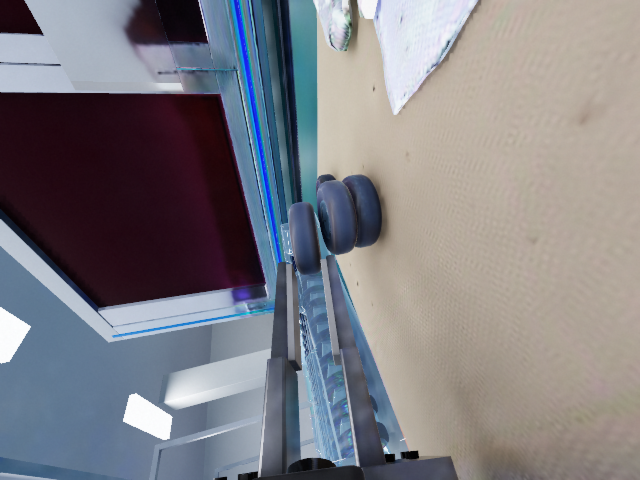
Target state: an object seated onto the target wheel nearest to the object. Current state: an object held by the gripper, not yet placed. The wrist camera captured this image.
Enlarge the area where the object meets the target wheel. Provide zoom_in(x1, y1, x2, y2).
zoom_in(220, 170, 390, 340)
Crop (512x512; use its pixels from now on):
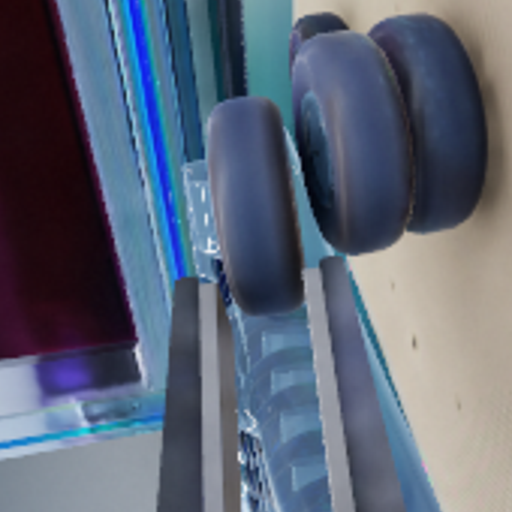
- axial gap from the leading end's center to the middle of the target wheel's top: 4 mm
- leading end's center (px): [295, 201]
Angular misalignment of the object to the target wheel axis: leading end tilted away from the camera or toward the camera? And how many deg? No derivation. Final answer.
toward, 10.4°
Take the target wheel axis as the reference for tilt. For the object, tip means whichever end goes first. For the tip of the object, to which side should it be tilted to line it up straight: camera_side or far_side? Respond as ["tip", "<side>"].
["tip", "far_side"]
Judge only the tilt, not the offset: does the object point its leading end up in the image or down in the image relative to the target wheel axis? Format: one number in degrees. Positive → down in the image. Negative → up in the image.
1.3
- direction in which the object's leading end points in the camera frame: [0.99, -0.15, -0.01]
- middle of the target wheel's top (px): [311, 150]
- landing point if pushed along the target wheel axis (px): [316, 197]
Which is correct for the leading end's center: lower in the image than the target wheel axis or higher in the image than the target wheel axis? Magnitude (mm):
lower, 10 mm
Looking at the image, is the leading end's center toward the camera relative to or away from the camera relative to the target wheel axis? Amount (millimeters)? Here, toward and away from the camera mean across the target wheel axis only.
Can't tell exactly from this view: somewhere between 2 mm toward and 11 mm away. I'd look again from closer, or from another side.
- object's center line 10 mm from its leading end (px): [246, 209]
